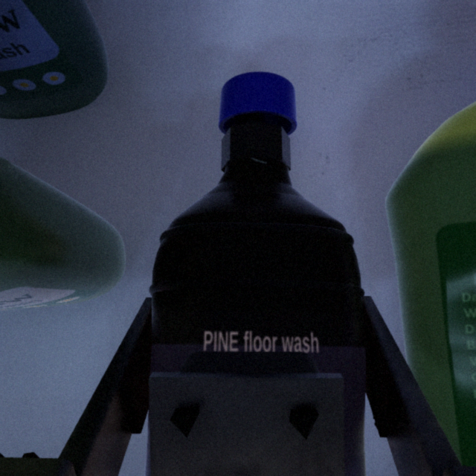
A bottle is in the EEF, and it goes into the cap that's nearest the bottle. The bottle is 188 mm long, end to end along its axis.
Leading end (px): [255, 138]
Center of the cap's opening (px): [257, 127]
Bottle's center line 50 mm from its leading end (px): [255, 260]
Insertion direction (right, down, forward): [0.02, -0.99, 0.14]
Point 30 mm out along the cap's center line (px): [256, 197]
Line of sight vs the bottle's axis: 61.0°
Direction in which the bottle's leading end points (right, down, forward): [0.01, -0.96, 0.27]
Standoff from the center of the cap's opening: 7.0 mm
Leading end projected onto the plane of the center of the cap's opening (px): [255, 122]
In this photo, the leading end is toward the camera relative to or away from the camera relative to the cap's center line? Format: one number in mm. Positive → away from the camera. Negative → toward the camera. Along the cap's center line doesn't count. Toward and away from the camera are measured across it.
-5.4
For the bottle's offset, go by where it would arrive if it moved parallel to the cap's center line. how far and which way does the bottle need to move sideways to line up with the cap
0.7 mm right
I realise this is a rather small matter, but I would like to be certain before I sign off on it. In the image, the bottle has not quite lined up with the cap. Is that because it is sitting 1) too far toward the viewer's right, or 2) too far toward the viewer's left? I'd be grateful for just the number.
2
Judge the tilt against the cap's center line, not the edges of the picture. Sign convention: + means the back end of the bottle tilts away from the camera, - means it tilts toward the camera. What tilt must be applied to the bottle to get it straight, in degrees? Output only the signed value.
+7.5
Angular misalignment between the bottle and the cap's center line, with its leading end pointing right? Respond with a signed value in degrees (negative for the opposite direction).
-0.4
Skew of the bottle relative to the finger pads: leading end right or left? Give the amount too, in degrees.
Right, 0.6°
